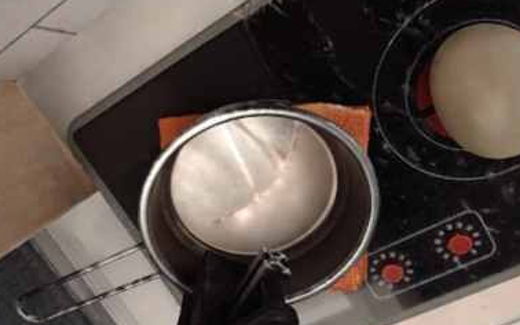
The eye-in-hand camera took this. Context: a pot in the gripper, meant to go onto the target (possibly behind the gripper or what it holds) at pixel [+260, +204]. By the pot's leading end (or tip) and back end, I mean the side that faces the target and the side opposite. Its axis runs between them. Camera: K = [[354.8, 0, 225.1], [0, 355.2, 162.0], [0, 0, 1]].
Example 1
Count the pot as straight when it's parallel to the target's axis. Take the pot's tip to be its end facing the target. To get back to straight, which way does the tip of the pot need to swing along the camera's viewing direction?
Away from the camera
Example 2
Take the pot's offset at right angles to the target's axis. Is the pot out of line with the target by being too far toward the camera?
Yes
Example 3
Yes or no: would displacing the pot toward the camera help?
No
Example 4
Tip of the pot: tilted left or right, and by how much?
Left by 10°
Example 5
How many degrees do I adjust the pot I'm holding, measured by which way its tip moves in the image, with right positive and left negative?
10°
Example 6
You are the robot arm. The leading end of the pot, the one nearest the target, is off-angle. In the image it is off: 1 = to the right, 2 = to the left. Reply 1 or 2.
2
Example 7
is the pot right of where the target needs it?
no
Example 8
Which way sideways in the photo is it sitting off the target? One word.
left
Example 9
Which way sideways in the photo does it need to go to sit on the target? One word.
right
